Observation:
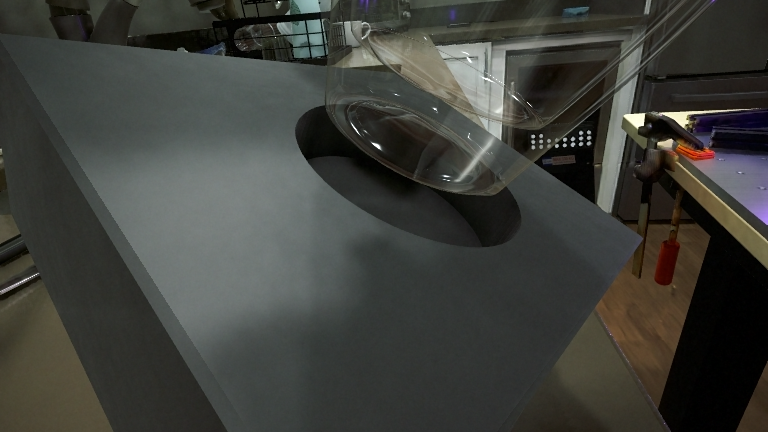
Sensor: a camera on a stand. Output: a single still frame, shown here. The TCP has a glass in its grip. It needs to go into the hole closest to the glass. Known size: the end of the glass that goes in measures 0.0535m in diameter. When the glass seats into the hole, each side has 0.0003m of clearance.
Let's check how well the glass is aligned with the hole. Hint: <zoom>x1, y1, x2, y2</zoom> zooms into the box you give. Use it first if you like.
<zoom>230, 0, 600, 370</zoom>
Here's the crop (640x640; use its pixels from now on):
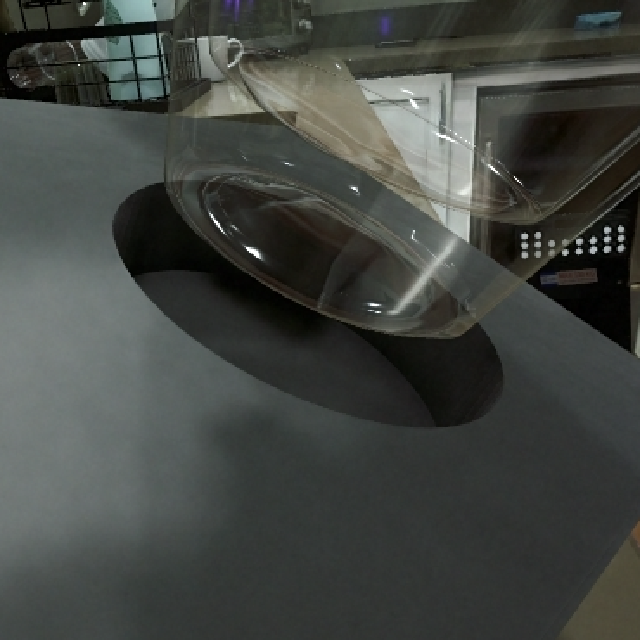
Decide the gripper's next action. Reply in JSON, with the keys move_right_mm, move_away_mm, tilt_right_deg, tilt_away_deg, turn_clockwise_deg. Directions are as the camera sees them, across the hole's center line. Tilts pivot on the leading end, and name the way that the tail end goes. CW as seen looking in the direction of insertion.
{"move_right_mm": 1.9, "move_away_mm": -6.8, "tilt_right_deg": -1, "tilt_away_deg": 0, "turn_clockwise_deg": 0}
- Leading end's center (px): [321, 244]
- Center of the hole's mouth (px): [317, 284]
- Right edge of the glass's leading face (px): [470, 320]
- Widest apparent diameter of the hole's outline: 427 px
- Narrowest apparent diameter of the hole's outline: 178 px
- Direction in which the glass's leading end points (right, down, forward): [-0.39, 0.76, 0.52]
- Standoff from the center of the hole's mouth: 3 mm
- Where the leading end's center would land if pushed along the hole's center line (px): [313, 260]
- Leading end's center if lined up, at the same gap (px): [325, 267]
